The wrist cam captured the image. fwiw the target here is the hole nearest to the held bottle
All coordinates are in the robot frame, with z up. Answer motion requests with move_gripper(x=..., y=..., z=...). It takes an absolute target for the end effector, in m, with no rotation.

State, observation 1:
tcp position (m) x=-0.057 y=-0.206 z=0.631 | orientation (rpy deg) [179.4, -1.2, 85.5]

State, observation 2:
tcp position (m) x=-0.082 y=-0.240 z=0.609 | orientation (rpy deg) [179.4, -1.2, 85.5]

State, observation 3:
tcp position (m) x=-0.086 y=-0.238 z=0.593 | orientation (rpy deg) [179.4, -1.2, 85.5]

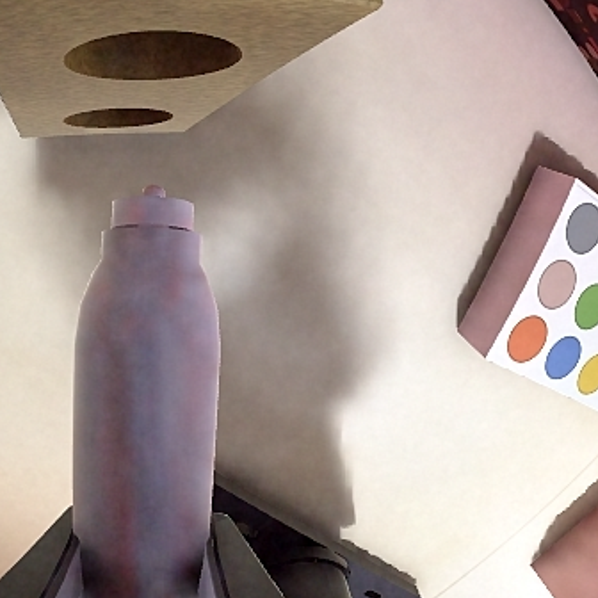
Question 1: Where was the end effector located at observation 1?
x=-0.057 y=-0.206 z=0.631

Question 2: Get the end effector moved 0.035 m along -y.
move_gripper(x=-0.086, y=-0.273, z=0.593)
